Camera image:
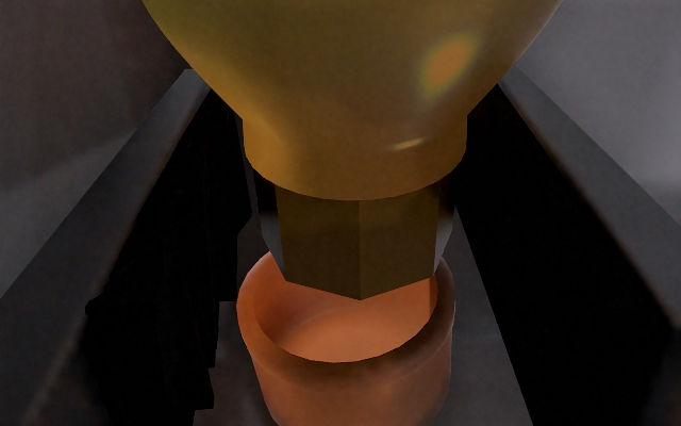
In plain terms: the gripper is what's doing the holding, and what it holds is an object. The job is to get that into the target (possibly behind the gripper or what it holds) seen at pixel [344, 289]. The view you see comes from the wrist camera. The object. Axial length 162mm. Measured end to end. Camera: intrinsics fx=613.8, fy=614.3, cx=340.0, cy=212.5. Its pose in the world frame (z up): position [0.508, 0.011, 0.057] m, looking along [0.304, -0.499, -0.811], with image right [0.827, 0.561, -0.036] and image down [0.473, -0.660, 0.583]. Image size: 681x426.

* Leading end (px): (357, 233)
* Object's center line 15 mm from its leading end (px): (355, 137)
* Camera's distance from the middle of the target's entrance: 8.8 cm
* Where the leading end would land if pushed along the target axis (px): (362, 281)

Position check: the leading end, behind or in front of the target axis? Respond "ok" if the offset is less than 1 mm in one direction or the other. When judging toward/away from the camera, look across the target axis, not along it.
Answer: Behind

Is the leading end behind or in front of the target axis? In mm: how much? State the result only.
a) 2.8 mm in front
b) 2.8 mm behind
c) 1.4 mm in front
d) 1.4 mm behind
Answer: d

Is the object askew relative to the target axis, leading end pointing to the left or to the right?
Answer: Left

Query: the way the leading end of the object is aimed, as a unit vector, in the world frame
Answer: [0.58, -0.81, -0.03]

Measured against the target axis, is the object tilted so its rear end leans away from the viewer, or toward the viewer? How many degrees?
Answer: 1.2° toward

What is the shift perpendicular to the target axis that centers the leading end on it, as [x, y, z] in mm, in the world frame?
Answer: [-1.9, -1.6, 1.7]

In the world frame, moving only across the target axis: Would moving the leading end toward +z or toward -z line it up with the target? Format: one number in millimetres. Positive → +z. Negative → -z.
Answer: 1.7
